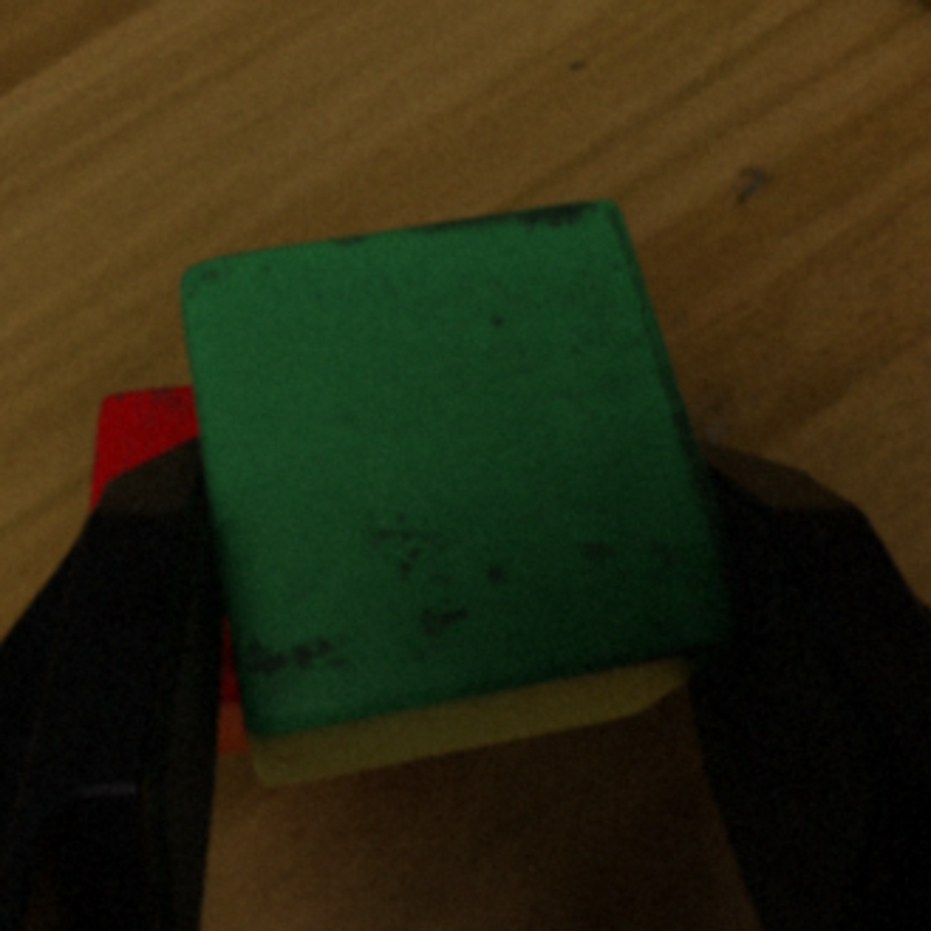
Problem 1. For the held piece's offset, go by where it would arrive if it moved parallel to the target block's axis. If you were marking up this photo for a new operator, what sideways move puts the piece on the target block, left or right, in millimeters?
Left, 22.4 mm
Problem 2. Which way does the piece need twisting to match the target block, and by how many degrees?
Clockwise, 10.4°
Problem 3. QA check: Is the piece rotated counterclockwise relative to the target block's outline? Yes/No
Yes
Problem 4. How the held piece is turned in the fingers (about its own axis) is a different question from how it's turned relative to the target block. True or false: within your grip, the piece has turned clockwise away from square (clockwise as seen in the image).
False
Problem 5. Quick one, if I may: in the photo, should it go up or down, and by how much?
Up, 7.5 mm
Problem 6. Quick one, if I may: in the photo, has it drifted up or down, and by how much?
Down, 7.5 mm
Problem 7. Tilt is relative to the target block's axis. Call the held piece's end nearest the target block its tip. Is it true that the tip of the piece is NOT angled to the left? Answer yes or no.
no
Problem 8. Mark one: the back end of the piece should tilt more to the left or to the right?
left
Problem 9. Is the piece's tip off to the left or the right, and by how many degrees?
The left, 14.6°
